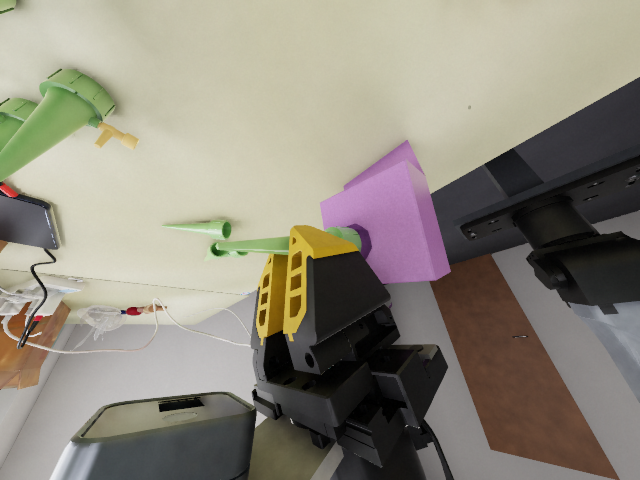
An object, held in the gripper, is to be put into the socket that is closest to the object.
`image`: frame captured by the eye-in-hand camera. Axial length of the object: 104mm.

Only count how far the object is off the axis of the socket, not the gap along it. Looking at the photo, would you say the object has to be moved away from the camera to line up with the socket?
No

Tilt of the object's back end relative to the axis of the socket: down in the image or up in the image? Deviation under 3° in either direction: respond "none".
none

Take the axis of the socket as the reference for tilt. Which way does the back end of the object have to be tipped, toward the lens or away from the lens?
Toward the lens

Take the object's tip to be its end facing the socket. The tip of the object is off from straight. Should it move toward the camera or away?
away
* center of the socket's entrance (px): [353, 244]
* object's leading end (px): [347, 244]
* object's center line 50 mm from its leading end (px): [300, 245]
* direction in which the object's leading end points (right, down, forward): [0.77, 0.01, 0.64]
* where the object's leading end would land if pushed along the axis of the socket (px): [350, 244]
